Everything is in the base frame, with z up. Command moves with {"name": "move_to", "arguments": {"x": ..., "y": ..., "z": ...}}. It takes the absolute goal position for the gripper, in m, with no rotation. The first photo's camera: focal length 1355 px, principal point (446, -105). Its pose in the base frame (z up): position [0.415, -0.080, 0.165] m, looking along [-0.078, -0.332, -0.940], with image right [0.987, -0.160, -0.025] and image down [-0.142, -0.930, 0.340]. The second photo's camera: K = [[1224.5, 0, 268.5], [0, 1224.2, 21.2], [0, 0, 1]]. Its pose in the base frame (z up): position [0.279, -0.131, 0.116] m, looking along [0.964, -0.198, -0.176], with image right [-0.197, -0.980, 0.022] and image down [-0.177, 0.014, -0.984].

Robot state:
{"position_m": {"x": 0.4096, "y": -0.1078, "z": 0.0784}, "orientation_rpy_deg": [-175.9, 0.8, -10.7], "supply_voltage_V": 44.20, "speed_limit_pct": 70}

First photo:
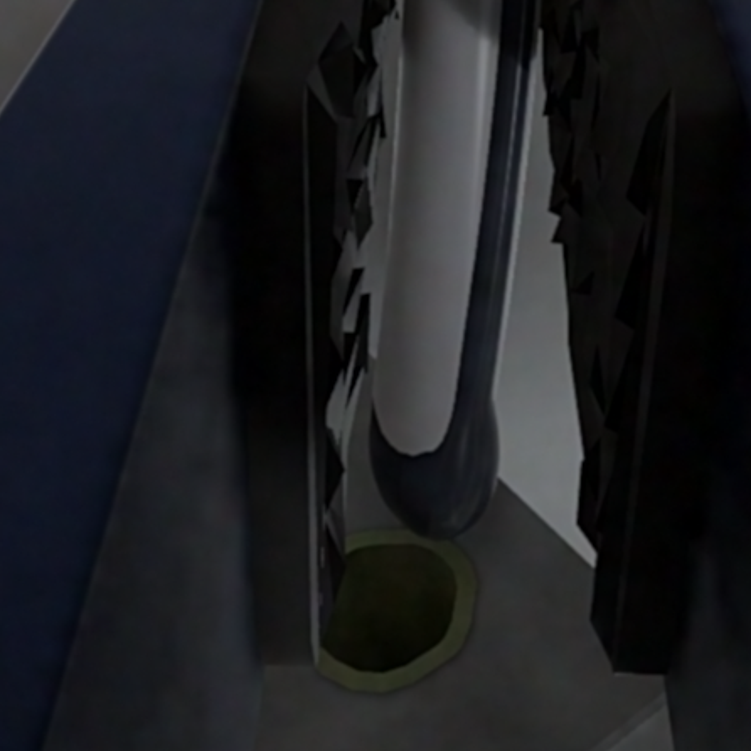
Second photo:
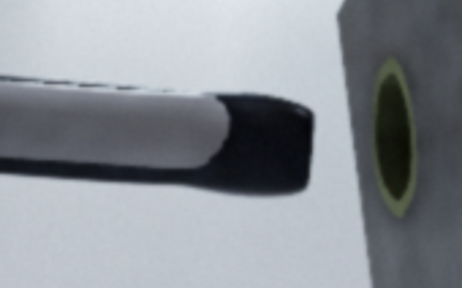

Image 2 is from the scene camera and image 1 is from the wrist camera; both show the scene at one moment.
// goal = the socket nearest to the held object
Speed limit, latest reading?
70%
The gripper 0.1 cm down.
{"name": "move_to", "arguments": {"x": 0.4096, "y": -0.1078, "z": 0.0774}}
